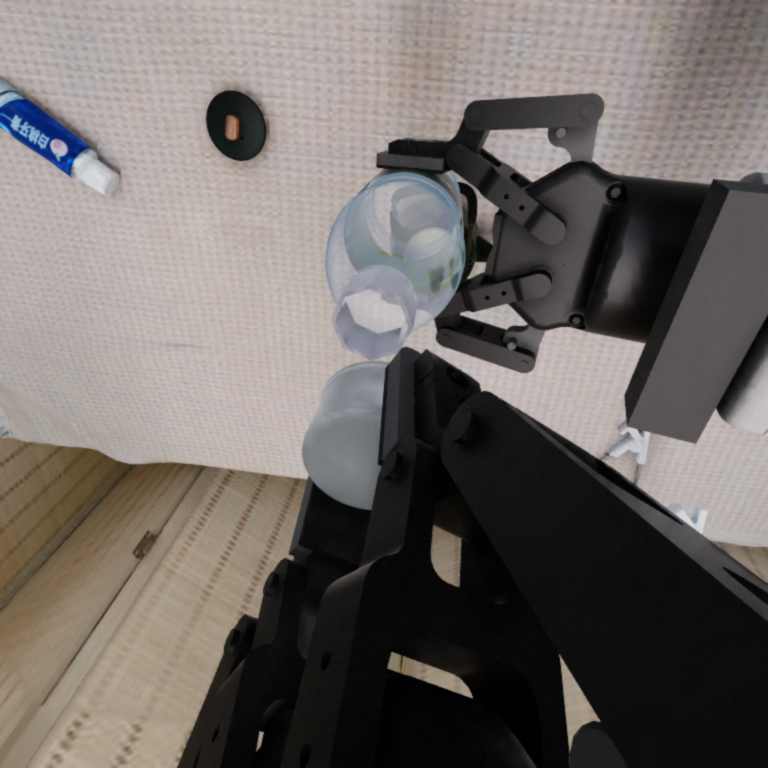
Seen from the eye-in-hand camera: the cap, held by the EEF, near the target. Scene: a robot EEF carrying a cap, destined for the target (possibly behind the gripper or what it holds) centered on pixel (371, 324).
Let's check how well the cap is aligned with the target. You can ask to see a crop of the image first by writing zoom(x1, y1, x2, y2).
zoom(250, 190, 560, 500)
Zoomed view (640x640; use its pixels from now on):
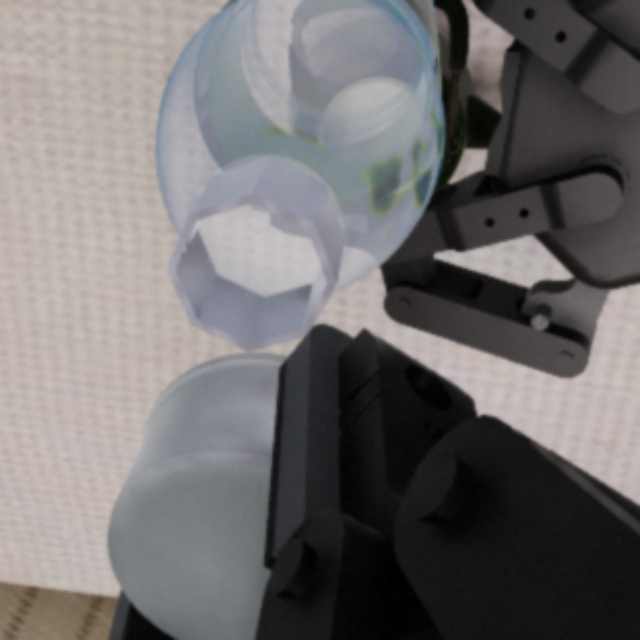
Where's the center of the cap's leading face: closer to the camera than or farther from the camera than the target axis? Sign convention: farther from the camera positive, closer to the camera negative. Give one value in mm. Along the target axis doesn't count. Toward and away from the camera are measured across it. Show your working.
Leading end at (267, 461), target at (250, 277)
Gap along the axis ≈ 31.5 mm
Pushed straight on, it lands at (292, 347)
Its miss has a component of 56.4 px farther from the camera
Scale that way ≈ 5.5 px/mm
Offset = 56.4 / 5.5 = 10.3 mm
So: +10.3
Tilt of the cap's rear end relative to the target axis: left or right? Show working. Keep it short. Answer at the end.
Leading end at (267, 461)
20 mm back along its center line: (239, 560)
If it were straight, that would be at (244, 561)
The difference has a component of 5.6 px left
At about 8.48 px/mm, that's 5.6 / 8.48 = 0.7 mm
Its rear end leans asin(0.7 / 20) = 2° that way, so its leading end points right
So: left
